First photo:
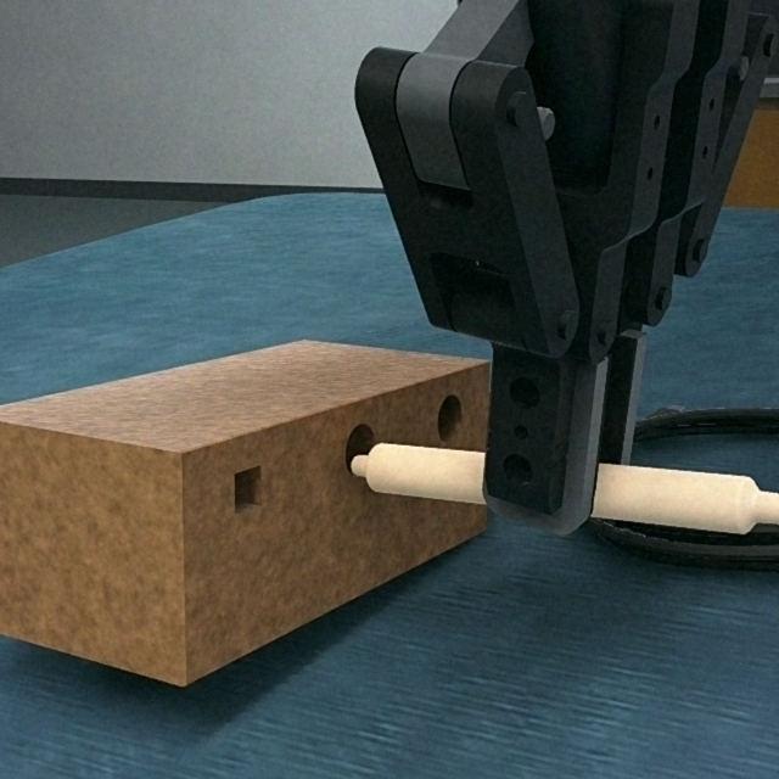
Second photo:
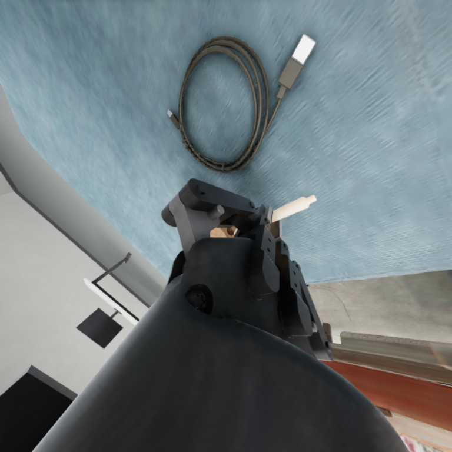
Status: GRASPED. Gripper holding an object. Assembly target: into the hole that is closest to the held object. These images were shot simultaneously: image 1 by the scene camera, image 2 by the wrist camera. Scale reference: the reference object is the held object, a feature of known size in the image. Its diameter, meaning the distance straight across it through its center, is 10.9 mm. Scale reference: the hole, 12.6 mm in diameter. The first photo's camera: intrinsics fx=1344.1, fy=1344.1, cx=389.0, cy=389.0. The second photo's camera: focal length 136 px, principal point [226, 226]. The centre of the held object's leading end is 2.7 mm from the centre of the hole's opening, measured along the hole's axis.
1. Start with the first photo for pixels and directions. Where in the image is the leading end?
[355, 465]
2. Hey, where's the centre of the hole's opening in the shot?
[360, 450]
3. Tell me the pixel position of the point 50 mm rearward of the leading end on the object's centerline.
[552, 485]
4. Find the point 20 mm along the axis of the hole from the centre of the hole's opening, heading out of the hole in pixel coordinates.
[434, 462]
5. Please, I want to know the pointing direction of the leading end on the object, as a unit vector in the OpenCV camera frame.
[-0.83, -0.05, 0.55]
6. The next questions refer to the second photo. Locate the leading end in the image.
[234, 233]
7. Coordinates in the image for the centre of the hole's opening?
[230, 231]
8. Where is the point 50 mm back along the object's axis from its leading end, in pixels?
[266, 219]
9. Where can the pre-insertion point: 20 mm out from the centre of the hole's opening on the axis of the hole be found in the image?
[240, 225]
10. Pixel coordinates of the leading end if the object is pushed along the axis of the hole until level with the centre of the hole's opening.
[233, 234]
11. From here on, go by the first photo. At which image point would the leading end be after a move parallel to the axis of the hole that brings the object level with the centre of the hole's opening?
[345, 463]
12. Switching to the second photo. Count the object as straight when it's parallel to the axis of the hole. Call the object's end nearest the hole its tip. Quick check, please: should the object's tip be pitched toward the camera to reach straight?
Yes
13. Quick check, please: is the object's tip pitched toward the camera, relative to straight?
No
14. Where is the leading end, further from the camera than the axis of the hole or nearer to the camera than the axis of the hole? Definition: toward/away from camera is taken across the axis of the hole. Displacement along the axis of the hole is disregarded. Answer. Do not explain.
Further
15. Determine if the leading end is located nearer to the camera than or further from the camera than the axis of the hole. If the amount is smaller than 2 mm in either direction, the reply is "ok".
Further
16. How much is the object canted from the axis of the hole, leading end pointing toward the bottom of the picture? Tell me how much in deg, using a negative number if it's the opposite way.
-2
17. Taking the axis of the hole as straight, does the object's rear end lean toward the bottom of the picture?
Yes
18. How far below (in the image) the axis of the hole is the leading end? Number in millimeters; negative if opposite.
5.8
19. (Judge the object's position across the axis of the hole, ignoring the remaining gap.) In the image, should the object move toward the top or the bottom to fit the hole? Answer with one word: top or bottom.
top
